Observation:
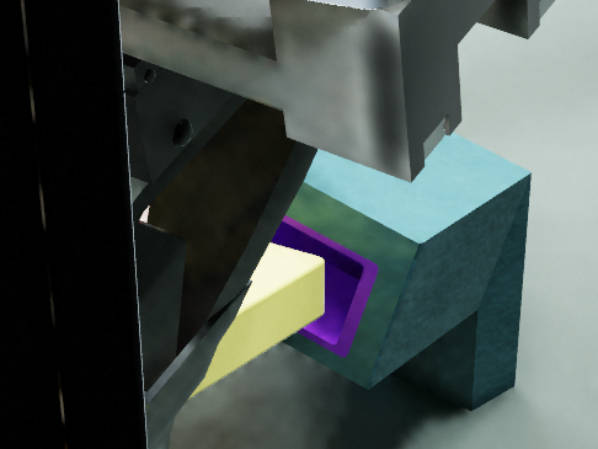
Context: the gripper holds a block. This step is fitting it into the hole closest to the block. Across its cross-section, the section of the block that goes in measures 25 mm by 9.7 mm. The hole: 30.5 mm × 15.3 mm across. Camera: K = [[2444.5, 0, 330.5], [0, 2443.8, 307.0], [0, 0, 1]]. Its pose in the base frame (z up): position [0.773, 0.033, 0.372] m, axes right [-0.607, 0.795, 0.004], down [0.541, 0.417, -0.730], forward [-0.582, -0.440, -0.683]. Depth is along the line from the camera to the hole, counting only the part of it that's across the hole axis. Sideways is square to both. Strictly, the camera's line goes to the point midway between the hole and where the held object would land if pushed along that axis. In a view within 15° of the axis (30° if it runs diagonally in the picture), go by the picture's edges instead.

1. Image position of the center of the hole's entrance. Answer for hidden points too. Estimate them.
x=270, y=262
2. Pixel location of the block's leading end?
x=263, y=267
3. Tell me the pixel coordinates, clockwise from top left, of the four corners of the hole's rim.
x=205, y=179, x=365, y=265, x=335, y=346, x=179, y=259
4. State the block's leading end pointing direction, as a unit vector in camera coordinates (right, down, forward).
[0.56, -0.35, 0.75]
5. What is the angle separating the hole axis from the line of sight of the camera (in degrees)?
34 degrees
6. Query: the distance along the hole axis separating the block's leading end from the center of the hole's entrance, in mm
2.5 mm
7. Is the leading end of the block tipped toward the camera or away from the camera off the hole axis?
Toward
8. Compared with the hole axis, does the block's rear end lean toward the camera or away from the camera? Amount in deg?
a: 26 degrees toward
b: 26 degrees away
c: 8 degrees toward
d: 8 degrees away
d
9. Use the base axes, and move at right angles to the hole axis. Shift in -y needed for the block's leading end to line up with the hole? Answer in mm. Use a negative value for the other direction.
+0.2
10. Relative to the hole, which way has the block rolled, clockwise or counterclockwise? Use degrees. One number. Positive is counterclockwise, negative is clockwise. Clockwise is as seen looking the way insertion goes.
+16
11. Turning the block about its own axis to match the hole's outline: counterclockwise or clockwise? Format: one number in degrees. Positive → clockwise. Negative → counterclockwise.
+16
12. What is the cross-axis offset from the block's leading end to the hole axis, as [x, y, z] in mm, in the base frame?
[0.0, -0.2, 0.0]
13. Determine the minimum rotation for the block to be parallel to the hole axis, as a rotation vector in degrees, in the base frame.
[-1, -6, 6]
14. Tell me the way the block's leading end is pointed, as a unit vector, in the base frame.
[-0.97, -0.03, -0.25]
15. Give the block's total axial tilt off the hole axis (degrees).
8 degrees
